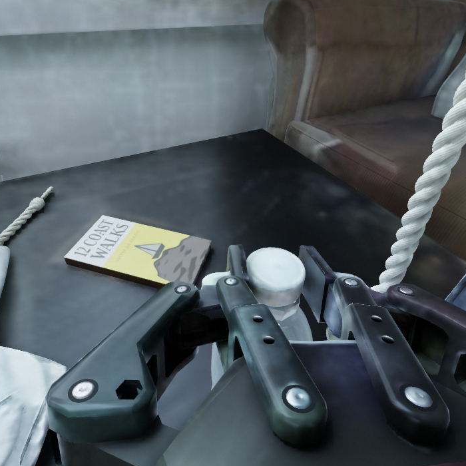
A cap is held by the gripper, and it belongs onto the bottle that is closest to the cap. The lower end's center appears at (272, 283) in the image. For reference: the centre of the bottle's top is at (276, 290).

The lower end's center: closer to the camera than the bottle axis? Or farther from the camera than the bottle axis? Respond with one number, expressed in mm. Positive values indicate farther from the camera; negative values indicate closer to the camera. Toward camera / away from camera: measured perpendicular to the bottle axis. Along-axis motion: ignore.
0.4
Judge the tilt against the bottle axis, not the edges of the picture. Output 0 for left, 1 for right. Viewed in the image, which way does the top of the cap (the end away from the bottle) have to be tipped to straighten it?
1
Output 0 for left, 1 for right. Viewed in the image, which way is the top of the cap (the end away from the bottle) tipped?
0
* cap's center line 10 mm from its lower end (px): (274, 269)
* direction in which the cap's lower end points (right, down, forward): [-0.03, 0.81, 0.59]
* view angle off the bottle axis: 39°
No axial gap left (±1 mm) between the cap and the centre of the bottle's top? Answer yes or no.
no
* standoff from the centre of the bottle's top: 4.2 mm
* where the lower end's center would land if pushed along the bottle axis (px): (271, 288)
